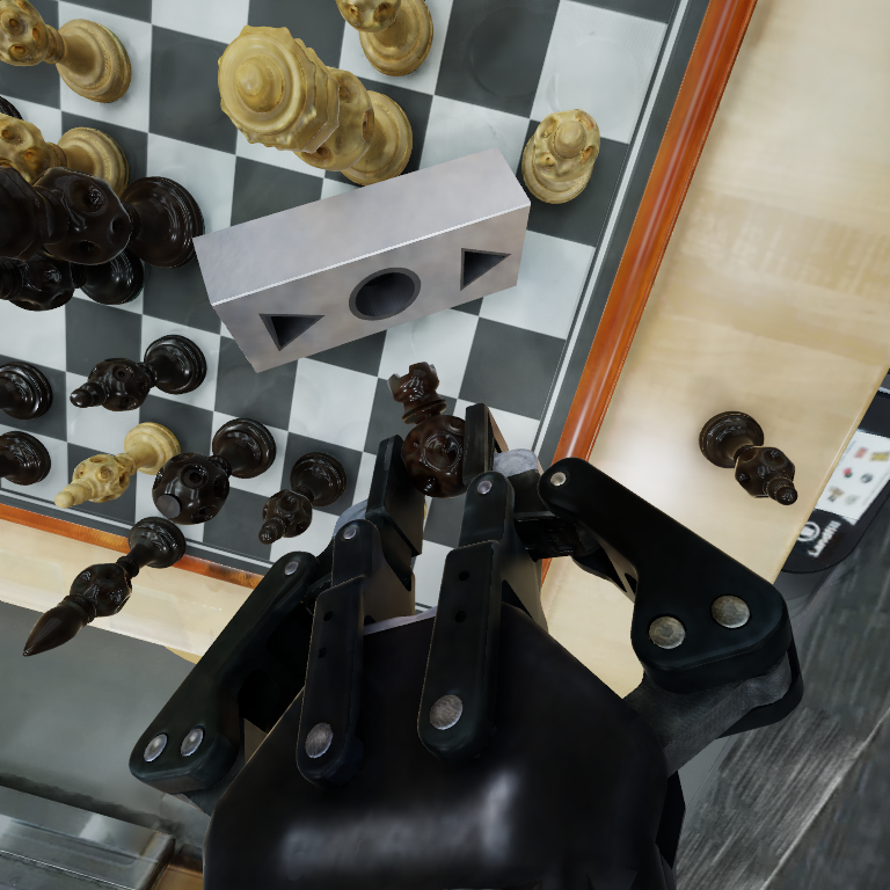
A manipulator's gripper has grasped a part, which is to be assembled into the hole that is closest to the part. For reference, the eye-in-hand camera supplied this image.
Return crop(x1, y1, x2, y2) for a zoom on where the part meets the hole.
crop(240, 190, 580, 530)
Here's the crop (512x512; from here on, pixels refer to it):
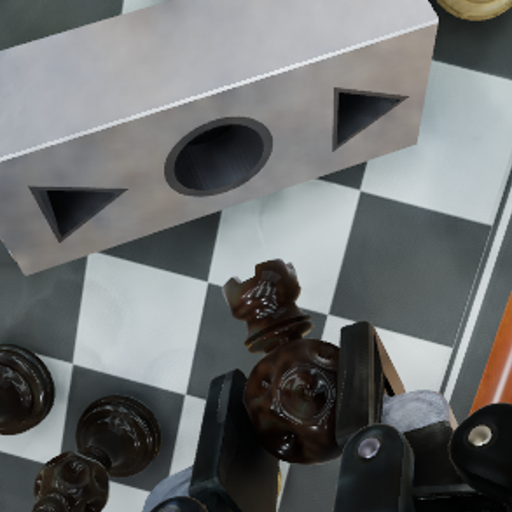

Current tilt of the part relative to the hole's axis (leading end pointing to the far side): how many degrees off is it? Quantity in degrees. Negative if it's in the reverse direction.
-12

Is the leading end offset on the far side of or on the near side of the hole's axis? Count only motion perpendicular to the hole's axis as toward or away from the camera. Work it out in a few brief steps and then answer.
Leading end at (256, 274), hole at (219, 159)
Gap along the axis ≈ 33.1 mm
Pushed straight in, it lands at (206, 158)
Its miss has a component of 5.3 px to the near side
Scale that way ≈ 2.7 px/mm
Offset = 5.3 / 2.7 = 2.0 mm
Answer: near side

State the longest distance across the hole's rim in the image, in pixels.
95 px

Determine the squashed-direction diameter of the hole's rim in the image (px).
59 px

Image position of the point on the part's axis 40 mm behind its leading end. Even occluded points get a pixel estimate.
(325, 444)

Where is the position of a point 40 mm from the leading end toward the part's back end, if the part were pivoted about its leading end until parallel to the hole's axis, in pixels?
(325, 436)
